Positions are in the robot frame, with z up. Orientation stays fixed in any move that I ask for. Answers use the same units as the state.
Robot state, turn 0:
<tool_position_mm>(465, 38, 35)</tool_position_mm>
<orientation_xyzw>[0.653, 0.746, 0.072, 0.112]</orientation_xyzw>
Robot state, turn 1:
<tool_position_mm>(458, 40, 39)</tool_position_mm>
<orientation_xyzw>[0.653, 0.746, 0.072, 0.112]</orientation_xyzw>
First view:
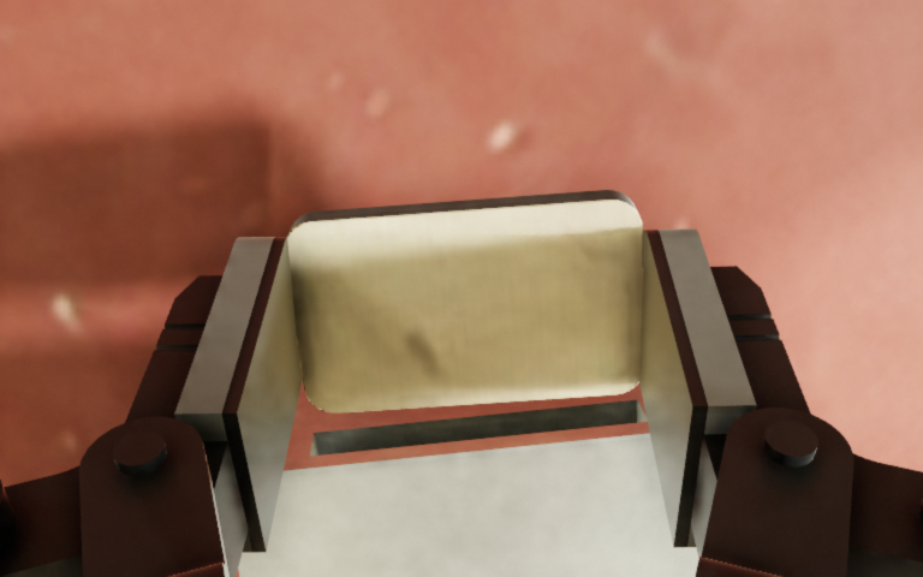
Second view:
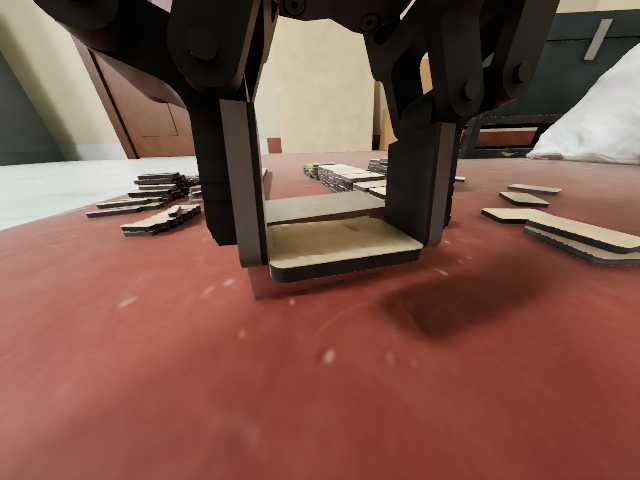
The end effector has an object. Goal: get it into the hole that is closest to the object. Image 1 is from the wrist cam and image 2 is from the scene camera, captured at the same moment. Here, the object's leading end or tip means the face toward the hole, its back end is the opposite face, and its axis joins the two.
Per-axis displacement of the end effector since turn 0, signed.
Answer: (-7, 2, 4)
